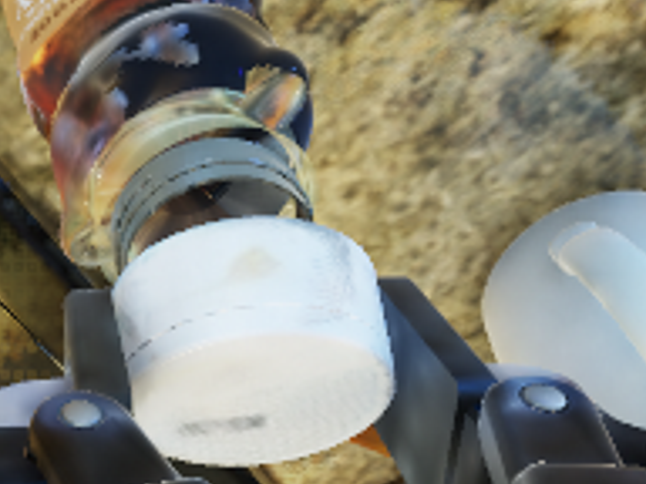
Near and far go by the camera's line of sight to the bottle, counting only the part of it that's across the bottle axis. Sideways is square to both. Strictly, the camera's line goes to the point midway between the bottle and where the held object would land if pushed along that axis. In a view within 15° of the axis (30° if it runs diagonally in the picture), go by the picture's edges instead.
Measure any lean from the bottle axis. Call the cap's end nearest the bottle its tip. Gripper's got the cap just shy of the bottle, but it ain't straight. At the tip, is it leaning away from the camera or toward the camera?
Toward
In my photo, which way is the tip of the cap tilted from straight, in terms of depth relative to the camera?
Toward the camera
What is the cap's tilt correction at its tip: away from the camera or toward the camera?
The tip needs 13° away from the camera.
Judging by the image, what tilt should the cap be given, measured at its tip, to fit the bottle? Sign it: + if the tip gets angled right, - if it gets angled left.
-10°
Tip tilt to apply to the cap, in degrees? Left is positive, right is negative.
+10°
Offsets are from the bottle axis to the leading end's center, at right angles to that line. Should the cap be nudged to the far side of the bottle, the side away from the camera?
Yes
